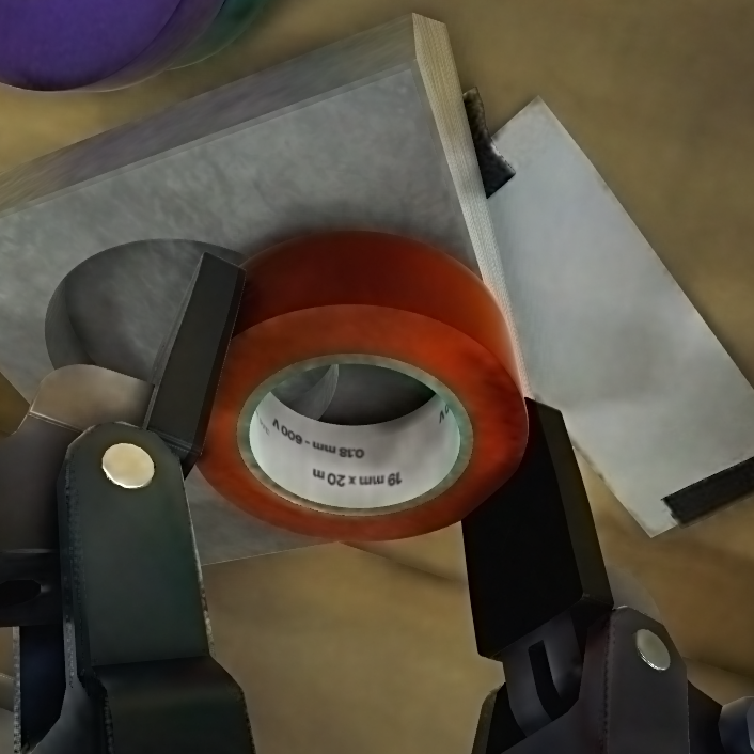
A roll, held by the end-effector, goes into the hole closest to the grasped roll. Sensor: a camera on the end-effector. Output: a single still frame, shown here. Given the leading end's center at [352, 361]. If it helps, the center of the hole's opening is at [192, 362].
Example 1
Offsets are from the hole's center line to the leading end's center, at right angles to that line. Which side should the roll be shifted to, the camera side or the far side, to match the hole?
The far side, 11.4 mm.
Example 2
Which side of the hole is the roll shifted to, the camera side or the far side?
The camera side, 11.4 mm.
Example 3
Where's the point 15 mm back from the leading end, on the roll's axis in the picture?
[351, 425]
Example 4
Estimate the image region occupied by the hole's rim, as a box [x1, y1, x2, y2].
[44, 238, 338, 456]
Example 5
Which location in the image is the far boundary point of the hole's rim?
[186, 456]
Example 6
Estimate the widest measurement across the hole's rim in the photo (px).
299 px
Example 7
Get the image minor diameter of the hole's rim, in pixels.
211 px
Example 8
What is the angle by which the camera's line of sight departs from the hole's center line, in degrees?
44.2°
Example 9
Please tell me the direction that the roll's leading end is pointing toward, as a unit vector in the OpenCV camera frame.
[0.05, -0.67, 0.74]
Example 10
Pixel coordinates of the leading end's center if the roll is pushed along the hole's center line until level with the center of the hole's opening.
[353, 341]
